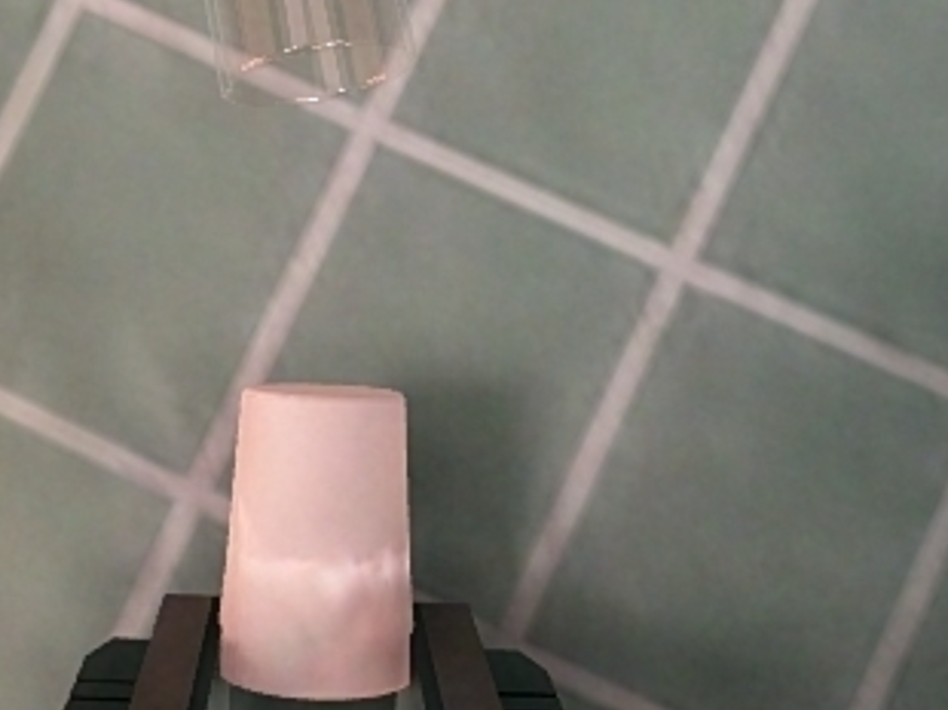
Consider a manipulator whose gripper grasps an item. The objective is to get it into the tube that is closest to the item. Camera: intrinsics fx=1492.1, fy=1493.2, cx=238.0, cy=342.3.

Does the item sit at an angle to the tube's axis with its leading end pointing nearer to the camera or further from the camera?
nearer
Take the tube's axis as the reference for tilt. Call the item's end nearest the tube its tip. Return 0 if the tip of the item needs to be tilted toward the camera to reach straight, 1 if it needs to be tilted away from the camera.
1
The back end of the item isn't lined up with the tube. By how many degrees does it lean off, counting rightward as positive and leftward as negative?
-12°
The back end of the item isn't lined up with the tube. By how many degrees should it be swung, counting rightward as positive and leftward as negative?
+12°
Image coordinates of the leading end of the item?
(323, 389)
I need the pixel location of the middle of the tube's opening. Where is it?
(319, 77)
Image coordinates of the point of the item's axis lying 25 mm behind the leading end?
(315, 642)
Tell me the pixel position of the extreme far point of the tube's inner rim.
(321, 100)
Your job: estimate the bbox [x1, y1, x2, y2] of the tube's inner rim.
[230, 47, 409, 105]
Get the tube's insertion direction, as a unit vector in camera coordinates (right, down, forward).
[-0.17, -0.98, 0.10]
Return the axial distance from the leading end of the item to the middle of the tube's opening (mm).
30.6 mm
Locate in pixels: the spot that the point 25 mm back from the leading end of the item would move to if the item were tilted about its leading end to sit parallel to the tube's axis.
(369, 645)
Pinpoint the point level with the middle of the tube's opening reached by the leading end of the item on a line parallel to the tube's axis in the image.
(269, 87)
